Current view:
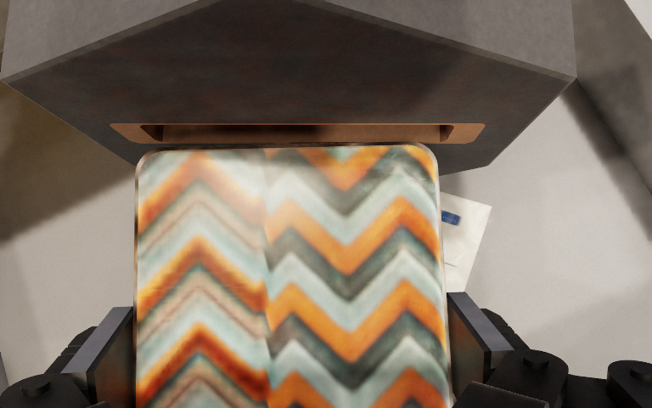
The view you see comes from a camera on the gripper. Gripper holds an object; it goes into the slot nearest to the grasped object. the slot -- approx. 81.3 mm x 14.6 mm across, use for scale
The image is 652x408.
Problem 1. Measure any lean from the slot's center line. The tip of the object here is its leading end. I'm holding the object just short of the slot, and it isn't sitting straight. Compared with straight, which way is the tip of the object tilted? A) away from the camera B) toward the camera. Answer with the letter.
B
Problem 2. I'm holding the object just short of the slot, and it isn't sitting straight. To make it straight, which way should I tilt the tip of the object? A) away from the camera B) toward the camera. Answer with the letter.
A
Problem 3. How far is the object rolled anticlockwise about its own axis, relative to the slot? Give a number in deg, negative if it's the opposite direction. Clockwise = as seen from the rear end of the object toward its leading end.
-5.0
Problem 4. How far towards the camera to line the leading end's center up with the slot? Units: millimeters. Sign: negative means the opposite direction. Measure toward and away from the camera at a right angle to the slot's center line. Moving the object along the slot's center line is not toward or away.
6.0
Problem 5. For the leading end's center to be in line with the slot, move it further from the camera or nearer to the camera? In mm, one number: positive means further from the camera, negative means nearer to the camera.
-6.0
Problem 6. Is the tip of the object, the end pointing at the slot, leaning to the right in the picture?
No
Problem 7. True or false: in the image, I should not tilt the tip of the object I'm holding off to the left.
True
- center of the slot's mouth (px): (297, 133)
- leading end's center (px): (288, 148)
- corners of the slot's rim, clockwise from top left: (137, 125), (455, 124), (445, 142), (157, 141)
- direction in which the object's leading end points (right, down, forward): [-0.04, -0.99, 0.14]
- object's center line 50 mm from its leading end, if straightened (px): (283, 333)
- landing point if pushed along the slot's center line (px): (288, 140)
